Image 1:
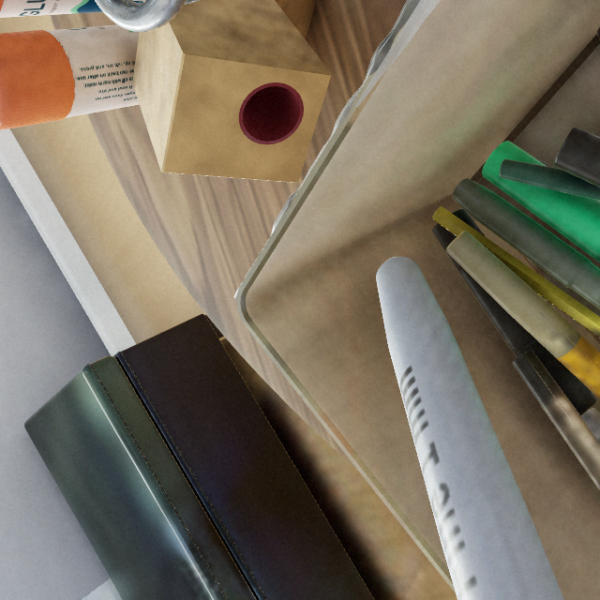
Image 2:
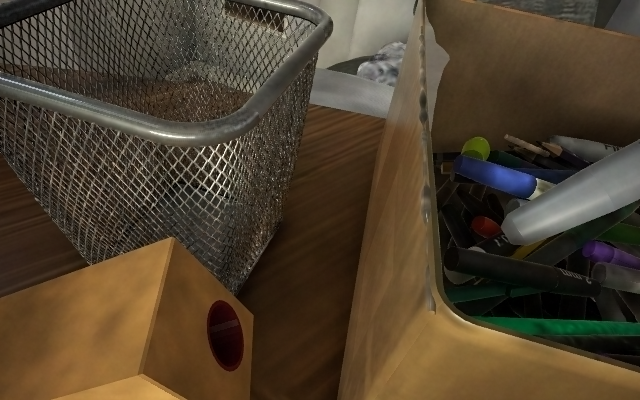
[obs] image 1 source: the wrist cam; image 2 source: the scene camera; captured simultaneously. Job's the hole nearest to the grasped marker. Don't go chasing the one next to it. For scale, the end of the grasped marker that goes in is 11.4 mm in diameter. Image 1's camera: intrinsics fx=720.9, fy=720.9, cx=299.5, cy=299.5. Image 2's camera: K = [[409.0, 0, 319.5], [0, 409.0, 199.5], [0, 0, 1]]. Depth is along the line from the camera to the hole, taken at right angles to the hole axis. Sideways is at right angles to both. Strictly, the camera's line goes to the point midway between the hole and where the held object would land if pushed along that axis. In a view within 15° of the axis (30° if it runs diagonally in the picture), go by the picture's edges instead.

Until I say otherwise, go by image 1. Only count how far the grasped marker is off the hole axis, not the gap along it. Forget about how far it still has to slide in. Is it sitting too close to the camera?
Yes
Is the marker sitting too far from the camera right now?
No
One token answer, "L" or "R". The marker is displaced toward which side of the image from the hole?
R
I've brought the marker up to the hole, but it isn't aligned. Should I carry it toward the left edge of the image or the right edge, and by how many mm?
The left edge, 6 mm
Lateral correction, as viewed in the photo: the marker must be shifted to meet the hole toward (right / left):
Left
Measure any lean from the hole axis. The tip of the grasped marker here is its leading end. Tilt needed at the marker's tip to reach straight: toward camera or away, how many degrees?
Toward, 11°
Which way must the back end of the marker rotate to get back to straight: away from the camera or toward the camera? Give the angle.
Away from the camera, 11°
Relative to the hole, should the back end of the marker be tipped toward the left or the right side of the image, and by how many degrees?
Toward the right side, 8 degrees
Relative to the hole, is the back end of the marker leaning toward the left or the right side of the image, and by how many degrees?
Toward the left side, 8 degrees
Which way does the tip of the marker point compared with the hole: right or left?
Right
